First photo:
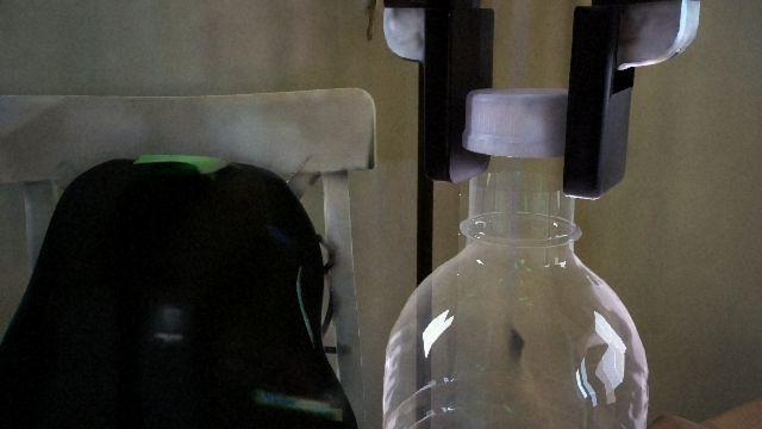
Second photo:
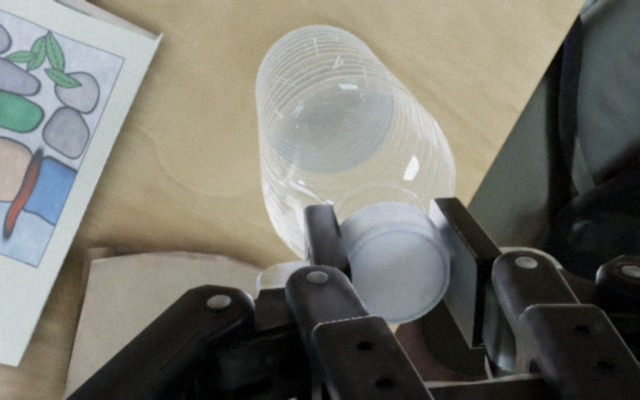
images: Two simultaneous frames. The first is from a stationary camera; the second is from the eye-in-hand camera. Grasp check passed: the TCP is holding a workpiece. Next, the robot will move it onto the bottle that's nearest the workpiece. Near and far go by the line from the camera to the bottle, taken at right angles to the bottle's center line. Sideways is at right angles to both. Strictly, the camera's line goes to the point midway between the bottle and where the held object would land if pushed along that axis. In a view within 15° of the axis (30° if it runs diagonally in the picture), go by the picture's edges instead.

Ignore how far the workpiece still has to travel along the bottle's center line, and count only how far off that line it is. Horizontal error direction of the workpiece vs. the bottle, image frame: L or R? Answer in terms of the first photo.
R

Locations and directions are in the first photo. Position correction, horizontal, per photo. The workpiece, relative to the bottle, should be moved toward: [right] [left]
Left

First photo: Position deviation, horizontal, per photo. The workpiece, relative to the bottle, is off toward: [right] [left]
Right

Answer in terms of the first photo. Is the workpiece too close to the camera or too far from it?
Too close

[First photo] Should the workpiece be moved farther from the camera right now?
Yes
